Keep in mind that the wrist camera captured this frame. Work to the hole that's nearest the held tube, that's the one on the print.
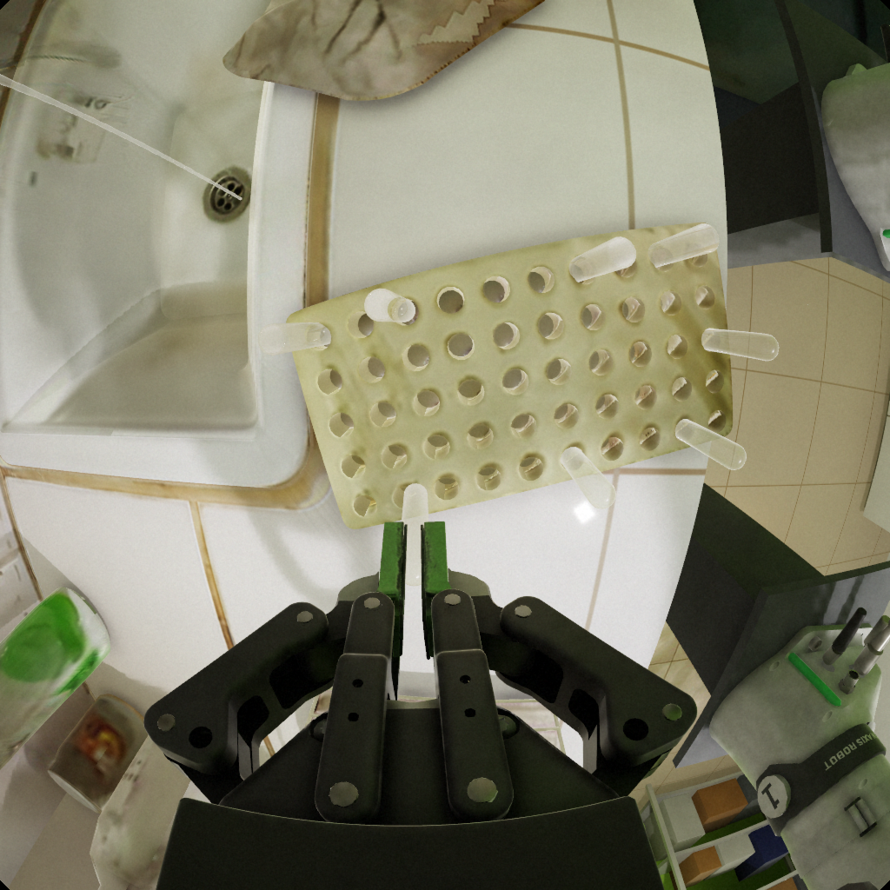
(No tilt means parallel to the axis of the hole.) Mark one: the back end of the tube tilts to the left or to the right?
right

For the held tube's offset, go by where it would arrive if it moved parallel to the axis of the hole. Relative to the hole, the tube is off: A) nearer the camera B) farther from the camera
A

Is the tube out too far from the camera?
No
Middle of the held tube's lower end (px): (415,494)
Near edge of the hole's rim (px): (407,486)
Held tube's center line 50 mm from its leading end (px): (414,546)
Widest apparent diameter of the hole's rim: 25 px
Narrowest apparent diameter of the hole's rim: 22 px
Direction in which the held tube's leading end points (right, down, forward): [-0.05, -0.29, 0.96]
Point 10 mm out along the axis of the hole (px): (402,505)
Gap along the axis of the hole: 3.4 mm
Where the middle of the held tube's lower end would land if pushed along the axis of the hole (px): (416,491)
